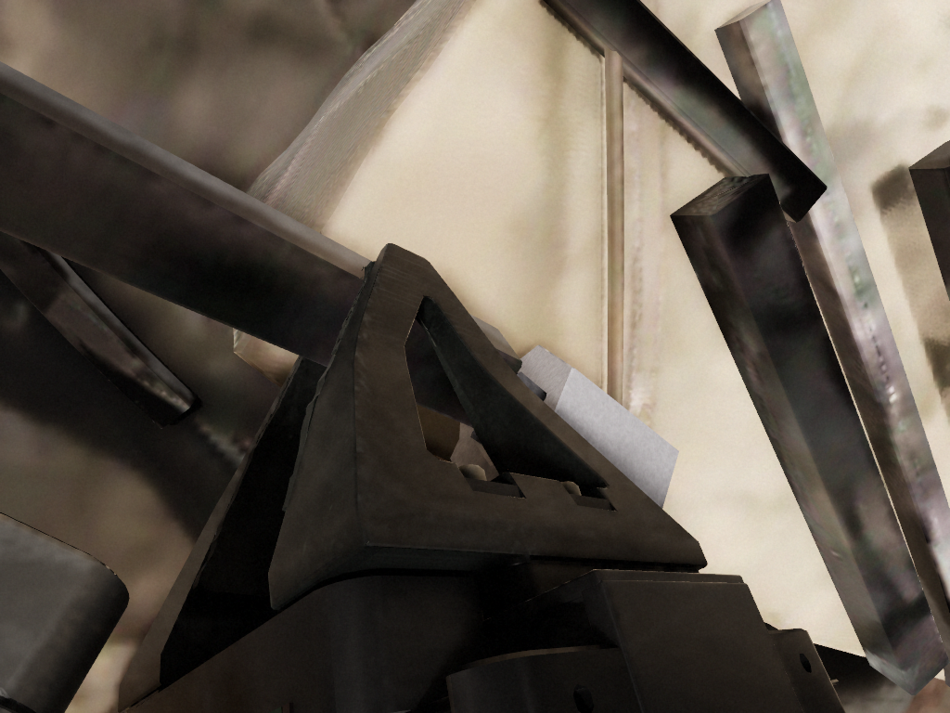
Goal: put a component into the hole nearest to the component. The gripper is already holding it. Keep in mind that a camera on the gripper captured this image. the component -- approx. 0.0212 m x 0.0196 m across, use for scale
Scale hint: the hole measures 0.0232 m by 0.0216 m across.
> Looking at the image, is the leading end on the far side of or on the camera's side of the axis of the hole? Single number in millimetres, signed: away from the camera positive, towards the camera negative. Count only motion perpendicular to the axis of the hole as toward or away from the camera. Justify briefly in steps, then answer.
Leading end at [485, 376], hole at [506, 416]
Gap along the axis ≈ 11.5 mm
Pushed straight in, it lands at [518, 400]
Its miss has a component of 0.2 px towards the camera
Scale that way ≈ 1.72 px/mm
Offset = 0.2 / 1.72 = 0.1 mm
Answer: -0.1
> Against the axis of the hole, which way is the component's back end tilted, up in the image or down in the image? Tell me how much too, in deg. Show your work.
Leading end at [485, 376]
50 mm back along its center line: [311, 293]
If it were straight, that would be at [324, 258]
The difference has a component of 35.6 px down in the image
At about 4.49 px/mm, that's 35.6 / 4.49 = 7.9 mm
Its back end leans asin(7.9 / 50) = 9° that way, so its leading end points up in the image
Answer: Down, 9°
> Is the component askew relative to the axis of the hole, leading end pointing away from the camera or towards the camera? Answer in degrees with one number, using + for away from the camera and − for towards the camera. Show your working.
If it were straight, the component would be seen about 67° from end-on
It's seen about 57° from end-on
Its back end leans 67 - 57 = 10° towards the camera, so its leading end points away from the camera
Answer: +10
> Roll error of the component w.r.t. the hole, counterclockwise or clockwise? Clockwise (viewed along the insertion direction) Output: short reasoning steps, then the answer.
Across its leading end, its midline runs from [462, 408] to [509, 344]
Matched to the hole, that would run from [465, 411] to [506, 341]
So it's rolled about 10° clockwise
Answer: Clockwise
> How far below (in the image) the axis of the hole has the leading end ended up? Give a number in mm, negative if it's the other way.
-5.2
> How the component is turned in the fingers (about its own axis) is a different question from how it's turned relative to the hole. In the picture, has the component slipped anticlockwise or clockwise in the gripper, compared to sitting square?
anticlockwise
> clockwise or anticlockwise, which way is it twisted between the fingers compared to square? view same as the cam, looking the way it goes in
anticlockwise
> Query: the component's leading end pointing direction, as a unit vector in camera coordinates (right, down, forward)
[0.77, 0.38, 0.52]
